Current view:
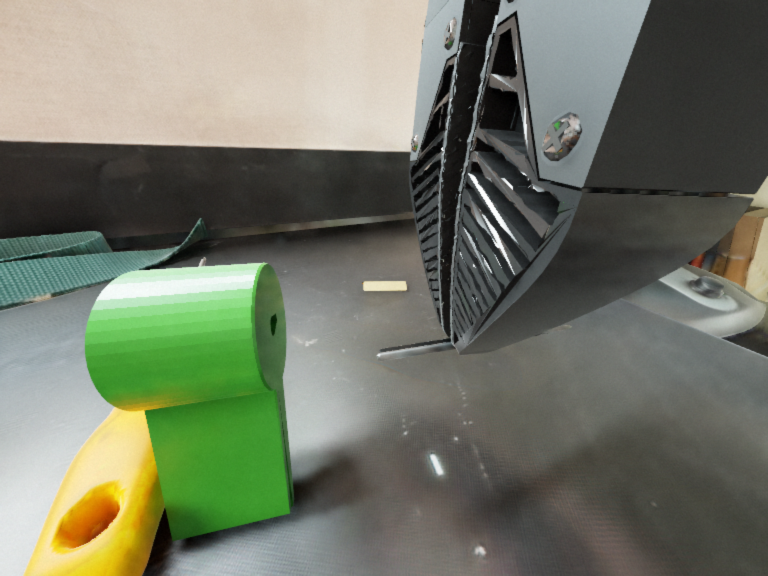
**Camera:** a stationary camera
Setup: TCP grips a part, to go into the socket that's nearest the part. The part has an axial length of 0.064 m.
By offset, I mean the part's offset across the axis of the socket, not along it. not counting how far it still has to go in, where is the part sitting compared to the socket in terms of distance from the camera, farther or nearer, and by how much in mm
nearer, 3 mm

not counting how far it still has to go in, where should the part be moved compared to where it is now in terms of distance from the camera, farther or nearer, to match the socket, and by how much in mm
farther, 3 mm

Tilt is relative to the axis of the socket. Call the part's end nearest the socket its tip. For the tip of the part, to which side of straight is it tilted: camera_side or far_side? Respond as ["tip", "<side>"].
["tip", "far_side"]

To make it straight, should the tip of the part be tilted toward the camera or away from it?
The tip should be tilted 1.6° toward the camera.

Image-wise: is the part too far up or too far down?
Too far down

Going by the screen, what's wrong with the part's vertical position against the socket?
It's low
